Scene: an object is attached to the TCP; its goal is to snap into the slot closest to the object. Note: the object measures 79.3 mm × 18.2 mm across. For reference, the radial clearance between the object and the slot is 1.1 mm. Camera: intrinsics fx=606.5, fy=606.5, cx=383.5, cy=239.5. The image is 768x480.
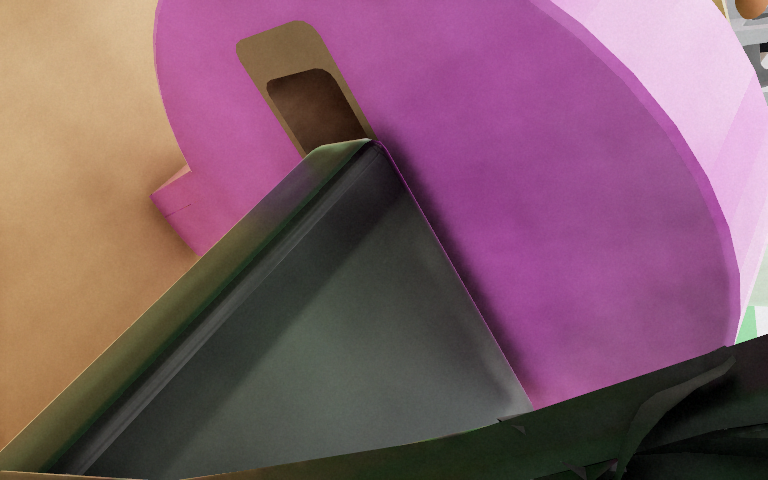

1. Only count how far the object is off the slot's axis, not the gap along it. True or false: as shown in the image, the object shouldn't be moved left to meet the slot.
False
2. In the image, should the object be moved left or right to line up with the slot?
Left
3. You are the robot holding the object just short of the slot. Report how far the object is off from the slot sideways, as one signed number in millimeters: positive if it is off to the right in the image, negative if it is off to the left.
+15.2 mm
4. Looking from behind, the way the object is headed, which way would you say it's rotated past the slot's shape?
Counterclockwise.
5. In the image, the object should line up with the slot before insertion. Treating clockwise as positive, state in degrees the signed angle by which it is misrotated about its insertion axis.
-1.9°
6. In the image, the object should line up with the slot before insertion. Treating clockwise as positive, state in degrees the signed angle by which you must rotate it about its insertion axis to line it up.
+1.9°
